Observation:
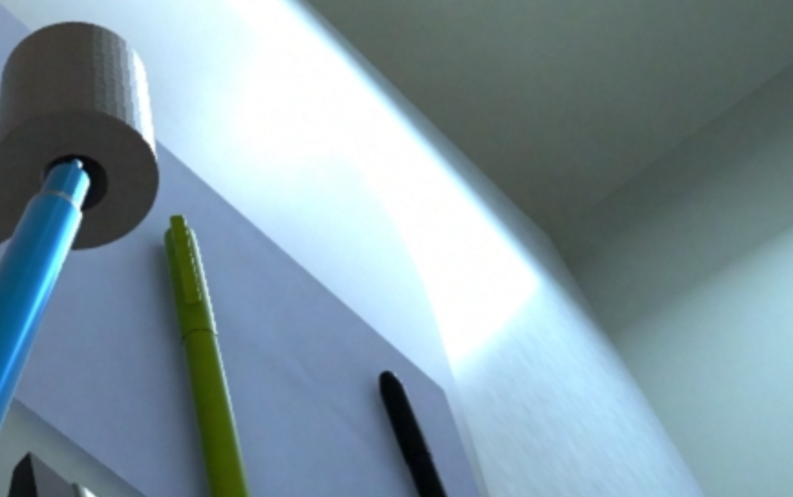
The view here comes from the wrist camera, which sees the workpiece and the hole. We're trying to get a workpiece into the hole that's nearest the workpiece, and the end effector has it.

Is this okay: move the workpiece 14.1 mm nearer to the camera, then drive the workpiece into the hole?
Not yet. That move goes the wrong way. Swing the workpiece's rear end 12° to the right and 6° further from the camera, pivoting on its leading end. Shift the workpiece 14.1 mm further from the camera. Then push it straight in.
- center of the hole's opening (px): (74, 183)
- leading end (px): (77, 162)
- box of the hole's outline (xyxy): [39, 154, 108, 211]
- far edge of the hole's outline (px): (74, 212)
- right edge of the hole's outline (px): (108, 183)
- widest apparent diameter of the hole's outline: 69 px
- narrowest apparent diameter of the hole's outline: 57 px
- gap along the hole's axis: 12.8 mm
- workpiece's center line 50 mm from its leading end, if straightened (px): (78, 315)
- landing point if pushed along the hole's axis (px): (76, 133)
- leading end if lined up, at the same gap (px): (74, 214)
